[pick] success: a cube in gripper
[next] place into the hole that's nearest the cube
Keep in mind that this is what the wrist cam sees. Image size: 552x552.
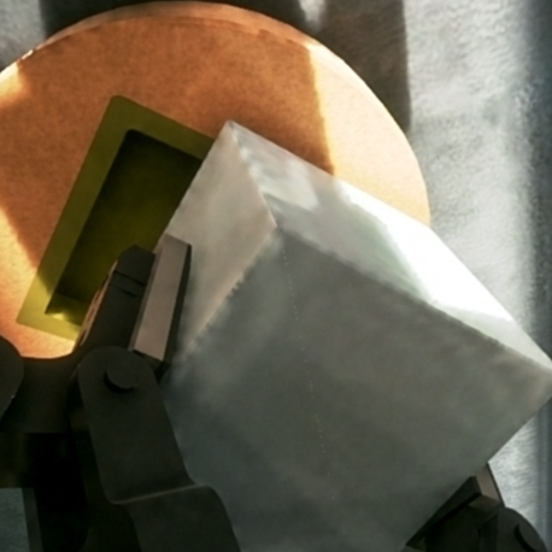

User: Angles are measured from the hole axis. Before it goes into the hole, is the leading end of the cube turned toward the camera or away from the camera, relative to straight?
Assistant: away
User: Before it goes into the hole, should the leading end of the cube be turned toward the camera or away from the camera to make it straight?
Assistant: toward
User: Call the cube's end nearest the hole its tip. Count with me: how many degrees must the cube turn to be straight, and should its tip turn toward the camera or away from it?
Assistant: 6 degrees, toward the camera.
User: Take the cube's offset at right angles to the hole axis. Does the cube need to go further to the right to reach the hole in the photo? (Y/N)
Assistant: N
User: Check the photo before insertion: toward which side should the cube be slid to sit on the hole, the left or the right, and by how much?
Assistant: The left, 25 mm
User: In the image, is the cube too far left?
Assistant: No
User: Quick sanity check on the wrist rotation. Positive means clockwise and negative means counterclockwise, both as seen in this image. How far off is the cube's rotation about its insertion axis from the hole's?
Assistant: 2°
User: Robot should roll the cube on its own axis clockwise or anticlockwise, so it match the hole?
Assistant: anticlockwise
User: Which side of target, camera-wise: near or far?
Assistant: Near.
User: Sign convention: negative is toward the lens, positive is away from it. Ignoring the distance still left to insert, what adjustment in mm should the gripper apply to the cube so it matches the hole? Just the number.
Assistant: 8
